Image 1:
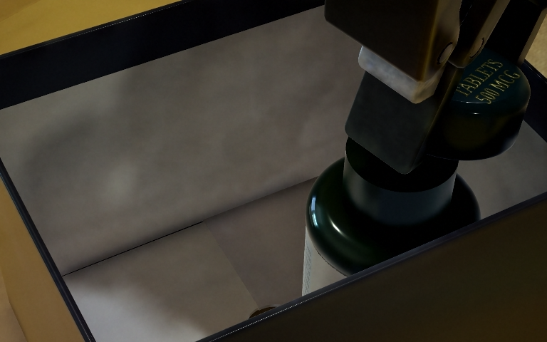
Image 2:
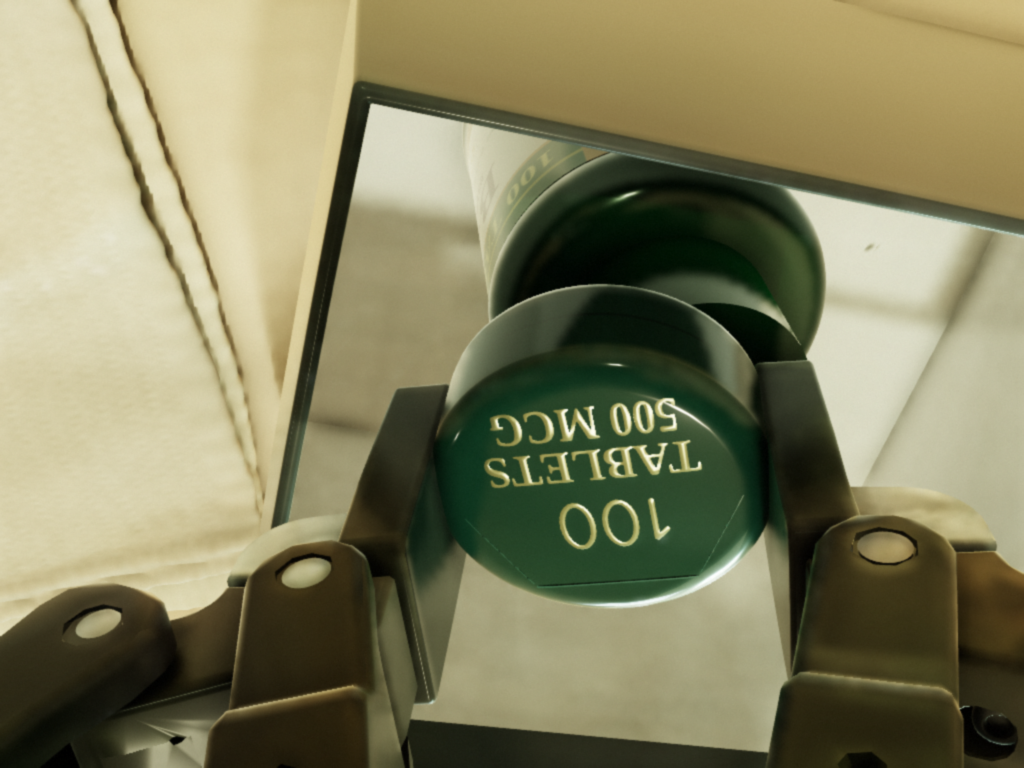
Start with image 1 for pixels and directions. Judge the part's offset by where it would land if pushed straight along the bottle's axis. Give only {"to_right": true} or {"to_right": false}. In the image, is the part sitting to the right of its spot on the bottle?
{"to_right": true}

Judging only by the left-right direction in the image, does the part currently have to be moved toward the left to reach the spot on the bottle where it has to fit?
Yes

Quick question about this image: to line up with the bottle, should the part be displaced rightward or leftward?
It should be displaced leftward.

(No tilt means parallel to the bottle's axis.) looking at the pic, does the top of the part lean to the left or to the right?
right

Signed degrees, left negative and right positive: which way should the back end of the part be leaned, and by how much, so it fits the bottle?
-4°

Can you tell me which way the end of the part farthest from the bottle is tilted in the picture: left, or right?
Right

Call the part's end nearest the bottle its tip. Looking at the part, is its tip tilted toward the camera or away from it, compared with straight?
toward

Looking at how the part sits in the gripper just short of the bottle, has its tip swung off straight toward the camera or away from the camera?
Its tip has swung 11° toward the camera.

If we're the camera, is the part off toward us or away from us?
away from us

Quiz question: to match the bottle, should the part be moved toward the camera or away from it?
Toward it
